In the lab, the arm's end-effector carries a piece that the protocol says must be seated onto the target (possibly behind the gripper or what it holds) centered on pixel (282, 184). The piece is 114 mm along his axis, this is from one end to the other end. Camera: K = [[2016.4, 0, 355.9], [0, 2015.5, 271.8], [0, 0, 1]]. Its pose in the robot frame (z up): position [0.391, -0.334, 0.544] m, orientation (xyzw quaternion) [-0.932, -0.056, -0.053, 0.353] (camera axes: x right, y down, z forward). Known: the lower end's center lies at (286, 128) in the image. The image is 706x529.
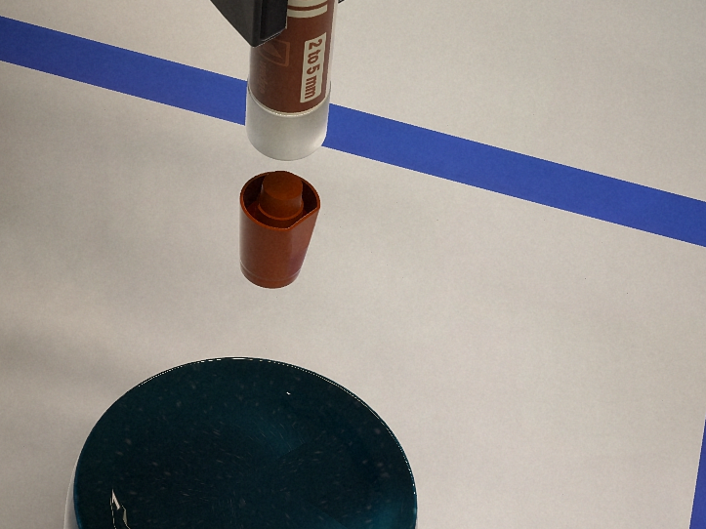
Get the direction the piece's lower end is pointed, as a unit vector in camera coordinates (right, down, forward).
[-0.07, 0.53, 0.84]

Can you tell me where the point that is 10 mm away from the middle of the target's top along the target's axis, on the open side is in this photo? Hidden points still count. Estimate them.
(287, 154)

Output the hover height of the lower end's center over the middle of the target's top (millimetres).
20.1

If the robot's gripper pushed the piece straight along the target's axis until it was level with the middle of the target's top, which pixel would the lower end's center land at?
(276, 191)

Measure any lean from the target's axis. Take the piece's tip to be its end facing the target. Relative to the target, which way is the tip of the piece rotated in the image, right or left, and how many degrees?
Right, 3 degrees

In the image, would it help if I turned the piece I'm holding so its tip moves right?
No

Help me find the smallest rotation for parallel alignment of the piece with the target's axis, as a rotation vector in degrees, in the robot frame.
[-9, 3, 0]

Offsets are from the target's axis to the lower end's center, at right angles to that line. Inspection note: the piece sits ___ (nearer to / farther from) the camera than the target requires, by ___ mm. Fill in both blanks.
Nearer to, 2.3 mm

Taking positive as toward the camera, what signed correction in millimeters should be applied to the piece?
-2.3 mm

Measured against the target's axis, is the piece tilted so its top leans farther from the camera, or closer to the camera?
Closer

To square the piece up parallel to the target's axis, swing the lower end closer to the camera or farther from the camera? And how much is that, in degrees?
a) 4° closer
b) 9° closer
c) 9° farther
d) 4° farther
b

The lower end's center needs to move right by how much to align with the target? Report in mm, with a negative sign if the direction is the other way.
1.2

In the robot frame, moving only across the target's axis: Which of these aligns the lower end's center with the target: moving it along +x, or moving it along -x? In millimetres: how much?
1.3 mm +x
